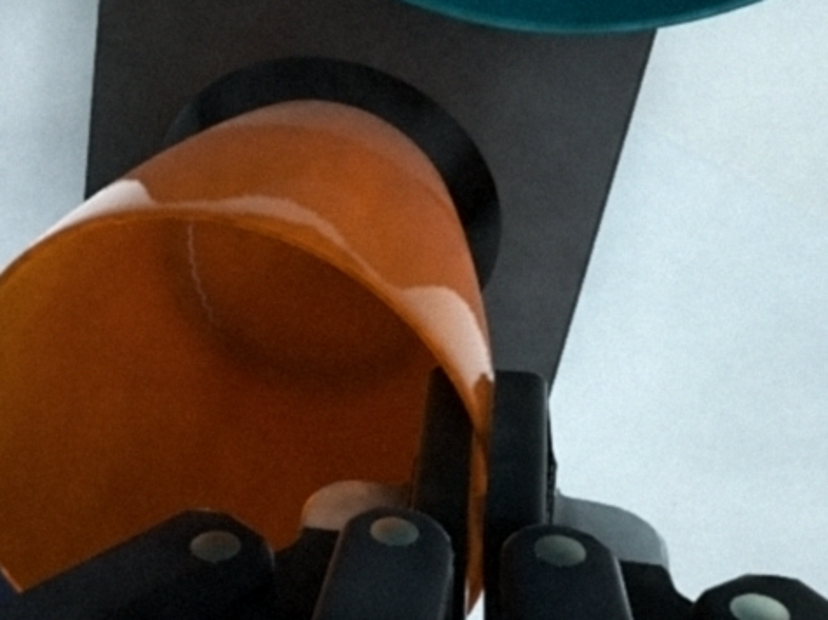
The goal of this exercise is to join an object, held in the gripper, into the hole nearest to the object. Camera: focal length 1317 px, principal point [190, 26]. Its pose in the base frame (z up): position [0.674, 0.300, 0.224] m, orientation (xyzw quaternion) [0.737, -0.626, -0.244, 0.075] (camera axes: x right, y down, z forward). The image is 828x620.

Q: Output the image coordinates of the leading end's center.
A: [320, 226]
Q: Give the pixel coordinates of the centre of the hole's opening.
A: [322, 213]
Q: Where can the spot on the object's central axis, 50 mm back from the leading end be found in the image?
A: [255, 363]
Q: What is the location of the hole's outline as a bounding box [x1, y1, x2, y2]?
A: [155, 56, 501, 355]
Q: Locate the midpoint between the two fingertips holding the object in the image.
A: [486, 436]
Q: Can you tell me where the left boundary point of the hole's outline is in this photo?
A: [158, 157]
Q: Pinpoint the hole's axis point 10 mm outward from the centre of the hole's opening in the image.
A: [312, 243]
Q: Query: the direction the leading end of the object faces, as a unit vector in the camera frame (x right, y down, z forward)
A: [0.29, -0.28, 0.91]
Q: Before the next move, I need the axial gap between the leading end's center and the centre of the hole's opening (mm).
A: 4.1 mm
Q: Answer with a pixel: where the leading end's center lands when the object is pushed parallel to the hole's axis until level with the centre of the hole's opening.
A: [324, 214]
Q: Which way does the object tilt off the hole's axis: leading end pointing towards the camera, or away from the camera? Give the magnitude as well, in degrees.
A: away, 7°
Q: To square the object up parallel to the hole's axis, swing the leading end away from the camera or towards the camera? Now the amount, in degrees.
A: towards, 7°
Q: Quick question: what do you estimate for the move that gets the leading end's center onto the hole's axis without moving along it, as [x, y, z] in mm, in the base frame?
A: [0.0, 0.4, 0.0]
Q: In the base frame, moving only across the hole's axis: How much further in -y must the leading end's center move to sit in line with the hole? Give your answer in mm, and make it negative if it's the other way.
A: -0.4
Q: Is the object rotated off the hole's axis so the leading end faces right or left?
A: right
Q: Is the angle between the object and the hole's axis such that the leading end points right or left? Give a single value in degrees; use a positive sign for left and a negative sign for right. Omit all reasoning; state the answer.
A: -3
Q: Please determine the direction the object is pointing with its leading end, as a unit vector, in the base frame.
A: [-0.13, -0.04, -0.99]
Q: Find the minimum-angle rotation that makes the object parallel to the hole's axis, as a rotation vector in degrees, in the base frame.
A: [3, -8, 0]
